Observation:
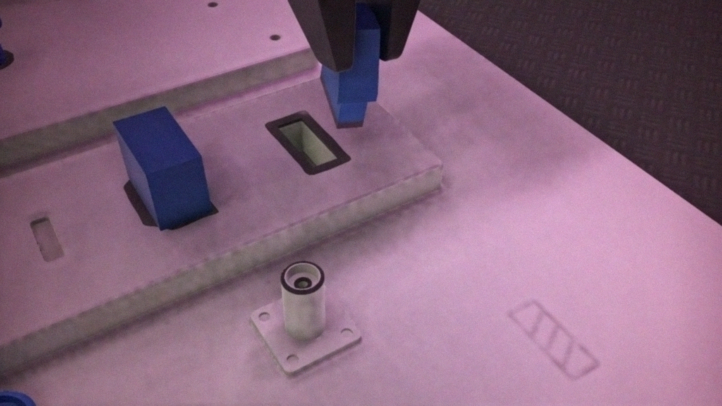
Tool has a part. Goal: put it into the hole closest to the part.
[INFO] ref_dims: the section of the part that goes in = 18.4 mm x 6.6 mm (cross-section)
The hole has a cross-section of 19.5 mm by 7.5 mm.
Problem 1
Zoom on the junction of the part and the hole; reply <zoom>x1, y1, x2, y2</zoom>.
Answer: <zoom>210, 0, 510, 300</zoom>
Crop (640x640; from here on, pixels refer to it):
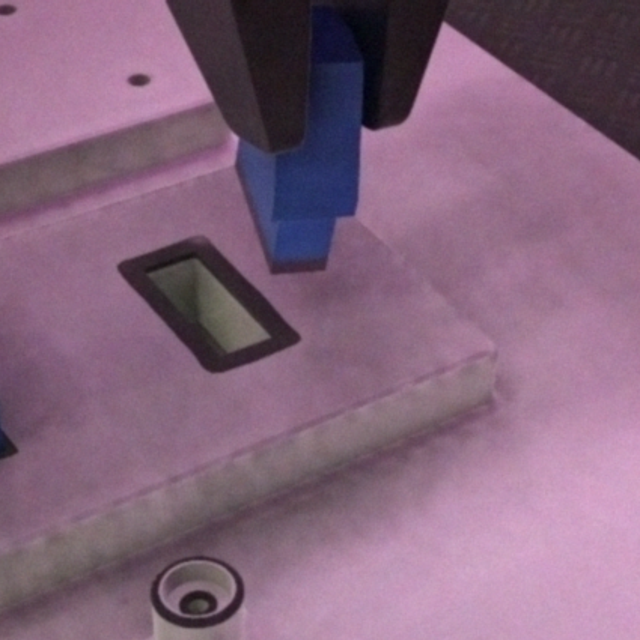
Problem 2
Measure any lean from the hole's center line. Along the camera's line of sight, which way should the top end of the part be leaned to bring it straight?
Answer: Away from the camera
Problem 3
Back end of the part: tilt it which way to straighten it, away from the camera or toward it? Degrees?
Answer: Away from the camera, 8.4°
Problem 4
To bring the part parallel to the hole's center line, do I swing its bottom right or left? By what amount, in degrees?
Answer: right, 7.2°
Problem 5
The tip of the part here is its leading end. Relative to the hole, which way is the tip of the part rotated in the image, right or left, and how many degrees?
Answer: Left, 7.2 degrees
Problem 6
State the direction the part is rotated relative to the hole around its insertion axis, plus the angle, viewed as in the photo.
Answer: clockwise, 16.3°
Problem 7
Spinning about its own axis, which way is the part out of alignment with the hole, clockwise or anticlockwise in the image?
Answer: It's out clockwise.
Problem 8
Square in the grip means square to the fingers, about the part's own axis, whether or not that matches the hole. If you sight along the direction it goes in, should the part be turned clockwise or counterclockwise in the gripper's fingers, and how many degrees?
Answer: Counterclockwise, 13.6 degrees
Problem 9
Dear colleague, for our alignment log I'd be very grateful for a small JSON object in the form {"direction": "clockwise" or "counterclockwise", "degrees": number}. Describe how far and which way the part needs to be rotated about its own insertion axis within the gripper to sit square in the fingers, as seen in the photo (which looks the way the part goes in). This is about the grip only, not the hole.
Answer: {"direction": "counterclockwise", "degrees": 13.6}
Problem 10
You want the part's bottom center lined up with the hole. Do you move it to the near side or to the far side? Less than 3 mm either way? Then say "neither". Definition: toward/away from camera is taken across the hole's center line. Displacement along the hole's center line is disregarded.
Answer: near side
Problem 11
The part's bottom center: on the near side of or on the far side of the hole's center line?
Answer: far side
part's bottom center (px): (279, 217)
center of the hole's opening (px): (207, 301)
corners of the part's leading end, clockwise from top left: (234, 166), (286, 163), (325, 270), (270, 274)
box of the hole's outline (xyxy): [141, 250, 276, 357]
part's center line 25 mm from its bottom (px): (309, 41)
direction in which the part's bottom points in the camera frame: [-0.15, 0.63, 0.76]
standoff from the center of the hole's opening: 8.2 mm
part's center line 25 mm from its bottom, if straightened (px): (278, 21)
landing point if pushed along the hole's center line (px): (279, 273)
